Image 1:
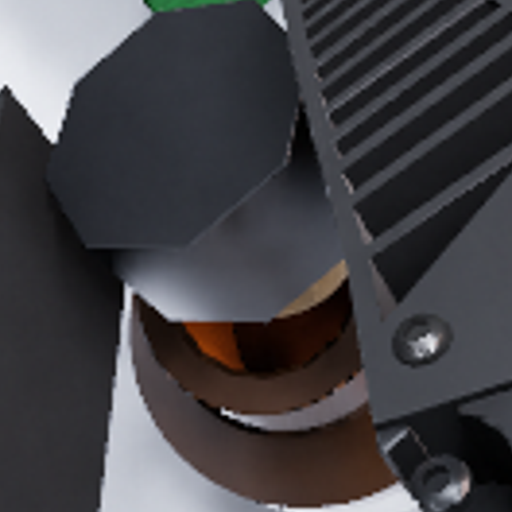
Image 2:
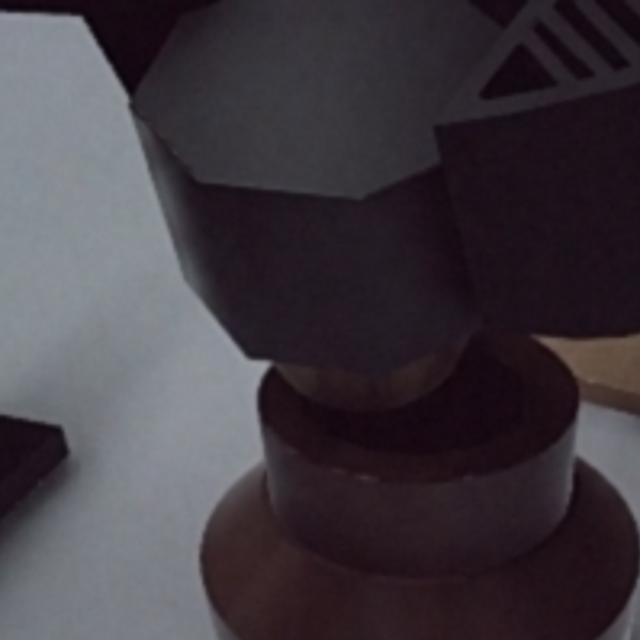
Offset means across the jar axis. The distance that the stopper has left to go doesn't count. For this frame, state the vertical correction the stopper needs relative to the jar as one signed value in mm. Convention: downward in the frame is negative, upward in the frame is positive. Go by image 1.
-2.6 mm
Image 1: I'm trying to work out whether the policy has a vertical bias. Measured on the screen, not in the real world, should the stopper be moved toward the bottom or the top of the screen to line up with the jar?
Bottom
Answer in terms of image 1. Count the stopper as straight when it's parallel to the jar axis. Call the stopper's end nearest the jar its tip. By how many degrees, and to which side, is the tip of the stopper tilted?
9.5° to the right
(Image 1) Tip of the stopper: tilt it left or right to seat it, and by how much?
Left by 9.5°
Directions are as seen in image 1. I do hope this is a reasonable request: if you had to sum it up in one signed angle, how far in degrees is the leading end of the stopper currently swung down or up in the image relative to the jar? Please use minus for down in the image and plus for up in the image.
-12.0°
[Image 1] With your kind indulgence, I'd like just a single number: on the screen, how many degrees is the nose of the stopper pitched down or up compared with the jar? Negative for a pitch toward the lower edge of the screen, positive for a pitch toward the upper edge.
-12.0°
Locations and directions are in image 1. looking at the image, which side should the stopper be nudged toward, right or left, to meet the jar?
left
